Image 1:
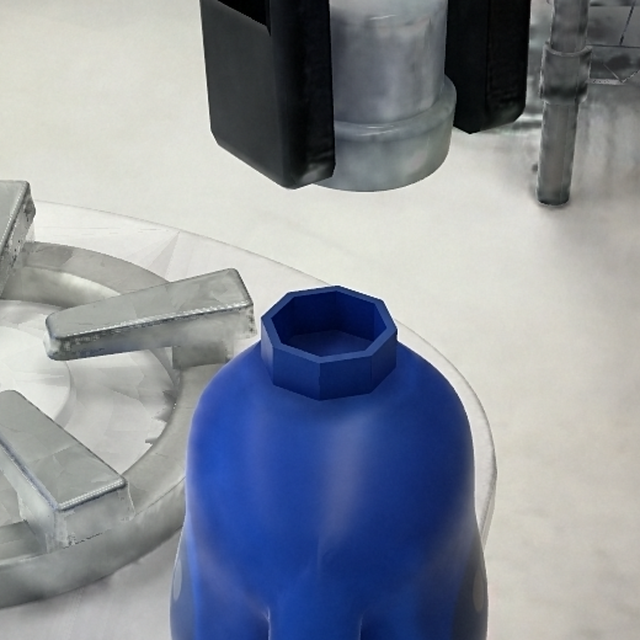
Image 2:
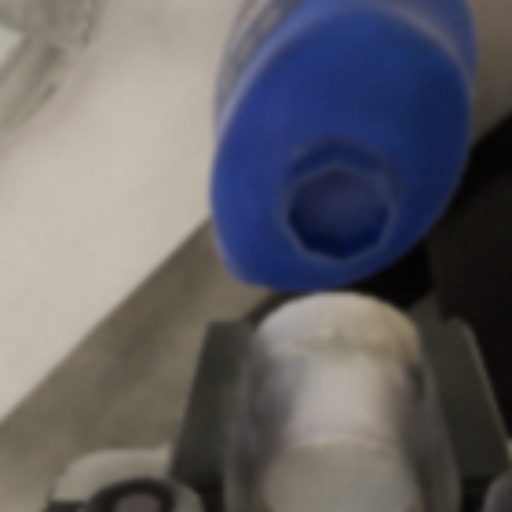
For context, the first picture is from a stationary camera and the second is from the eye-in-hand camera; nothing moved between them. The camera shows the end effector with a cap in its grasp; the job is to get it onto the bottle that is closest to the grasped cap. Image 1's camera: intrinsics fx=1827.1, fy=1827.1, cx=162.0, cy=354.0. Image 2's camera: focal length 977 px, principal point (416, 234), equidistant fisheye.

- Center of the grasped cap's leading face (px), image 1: (354, 140)
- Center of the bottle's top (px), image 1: (328, 322)
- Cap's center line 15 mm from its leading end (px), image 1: (365, 41)
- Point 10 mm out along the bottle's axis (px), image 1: (329, 263)
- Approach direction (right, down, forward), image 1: [0.05, 0.82, 0.58]
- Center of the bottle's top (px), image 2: (338, 215)
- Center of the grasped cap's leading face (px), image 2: (337, 361)
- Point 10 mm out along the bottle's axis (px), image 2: (337, 245)
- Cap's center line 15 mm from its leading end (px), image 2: (338, 442)
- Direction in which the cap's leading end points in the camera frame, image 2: [-0.07, -0.58, 0.81]
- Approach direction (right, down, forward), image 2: [-0.06, -0.48, 0.88]
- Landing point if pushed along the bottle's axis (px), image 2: (339, 246)
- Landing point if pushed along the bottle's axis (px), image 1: (351, 341)
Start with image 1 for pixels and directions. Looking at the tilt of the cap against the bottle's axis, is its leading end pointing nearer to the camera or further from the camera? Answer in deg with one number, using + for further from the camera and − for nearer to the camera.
5
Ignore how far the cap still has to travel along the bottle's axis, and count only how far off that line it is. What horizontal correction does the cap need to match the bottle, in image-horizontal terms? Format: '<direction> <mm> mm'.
left 3 mm
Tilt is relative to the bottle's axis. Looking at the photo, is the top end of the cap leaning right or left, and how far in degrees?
Right, 4°
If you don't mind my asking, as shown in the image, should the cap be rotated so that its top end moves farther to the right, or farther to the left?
Its top end should move 4° farther to the left.
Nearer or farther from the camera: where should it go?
farther
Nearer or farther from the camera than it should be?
nearer
